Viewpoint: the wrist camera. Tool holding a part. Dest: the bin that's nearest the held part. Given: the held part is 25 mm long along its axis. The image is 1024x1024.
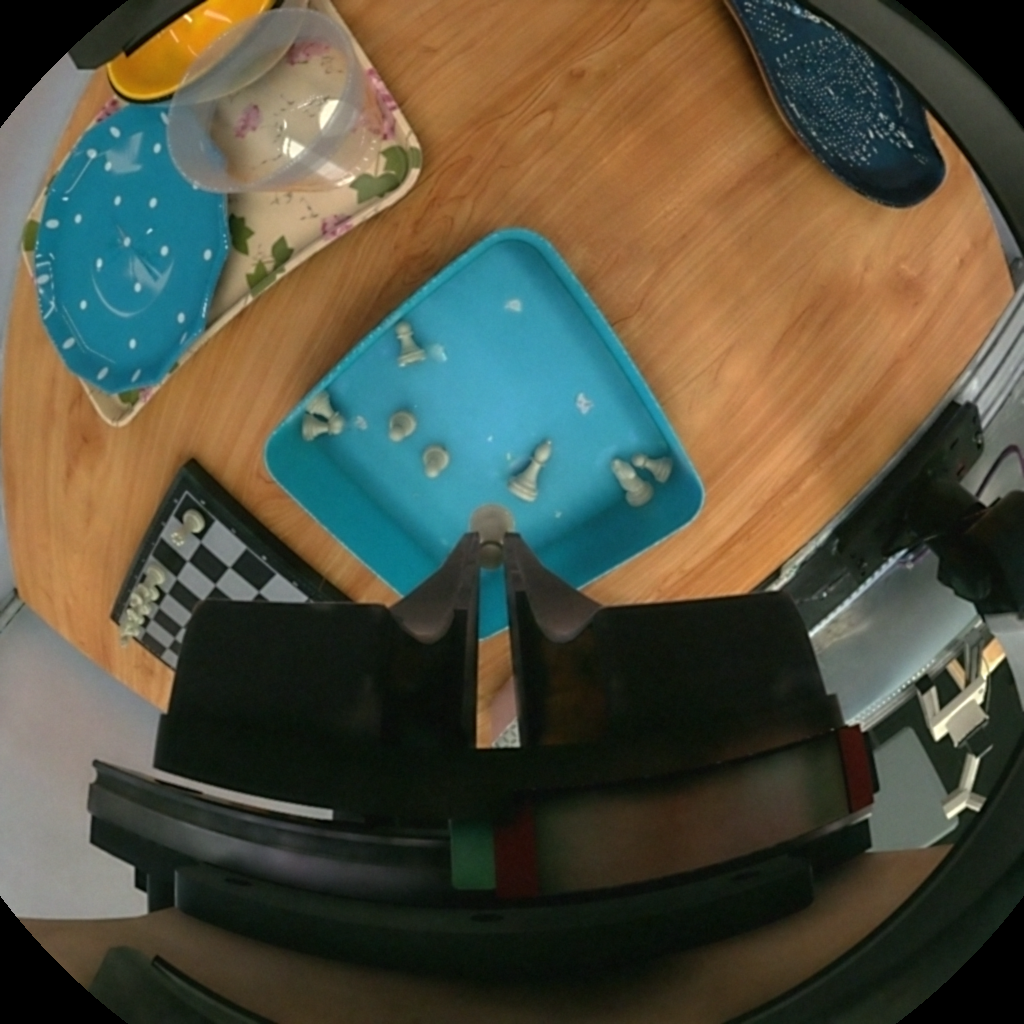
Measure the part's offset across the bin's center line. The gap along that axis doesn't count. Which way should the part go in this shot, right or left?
It should go left.
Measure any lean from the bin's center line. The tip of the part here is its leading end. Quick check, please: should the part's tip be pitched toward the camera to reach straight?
No
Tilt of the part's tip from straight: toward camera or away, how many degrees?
Toward, 3°
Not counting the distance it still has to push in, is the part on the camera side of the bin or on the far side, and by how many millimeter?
On the camera side, 14.2 mm.
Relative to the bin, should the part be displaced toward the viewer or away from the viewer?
Away from the viewer
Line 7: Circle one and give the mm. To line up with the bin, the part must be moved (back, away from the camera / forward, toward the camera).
Back, away from the camera, 14.2 mm
